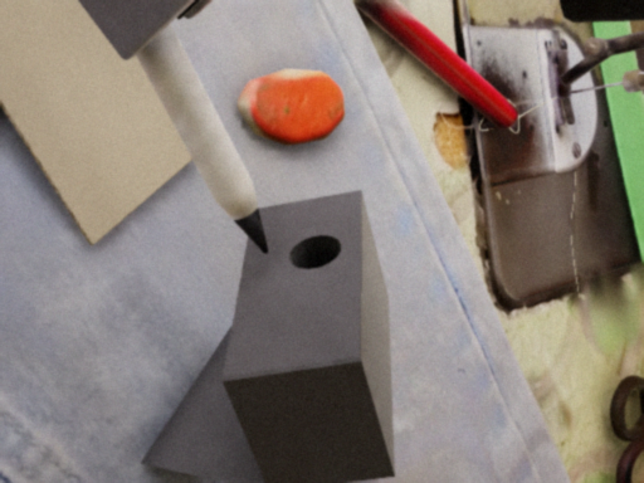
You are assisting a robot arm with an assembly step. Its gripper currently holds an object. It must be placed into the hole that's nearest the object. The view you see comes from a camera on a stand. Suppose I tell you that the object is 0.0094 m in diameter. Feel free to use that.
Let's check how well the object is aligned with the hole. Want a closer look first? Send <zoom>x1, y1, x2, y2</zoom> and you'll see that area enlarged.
<zoom>160, 120, 390, 350</zoom>
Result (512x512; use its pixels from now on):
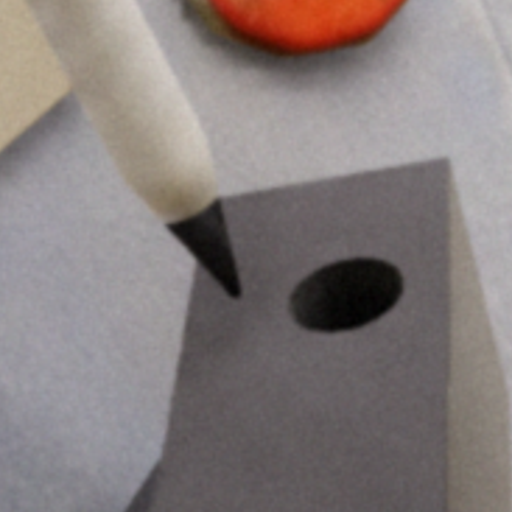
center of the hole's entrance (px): (345, 294)
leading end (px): (239, 300)
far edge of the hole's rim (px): (334, 262)
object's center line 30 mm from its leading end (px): (108, 53)
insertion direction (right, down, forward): [0.23, 0.79, 0.57]
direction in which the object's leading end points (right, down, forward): [0.40, 0.81, 0.41]
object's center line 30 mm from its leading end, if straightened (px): (155, 56)
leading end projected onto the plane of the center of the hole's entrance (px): (249, 328)

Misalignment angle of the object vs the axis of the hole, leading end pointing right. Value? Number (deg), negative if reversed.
9

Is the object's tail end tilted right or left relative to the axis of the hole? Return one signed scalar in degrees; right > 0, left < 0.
-9

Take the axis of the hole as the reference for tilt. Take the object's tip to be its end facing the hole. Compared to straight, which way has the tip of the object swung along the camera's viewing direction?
Toward the camera

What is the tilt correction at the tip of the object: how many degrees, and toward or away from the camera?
10° away from the camera
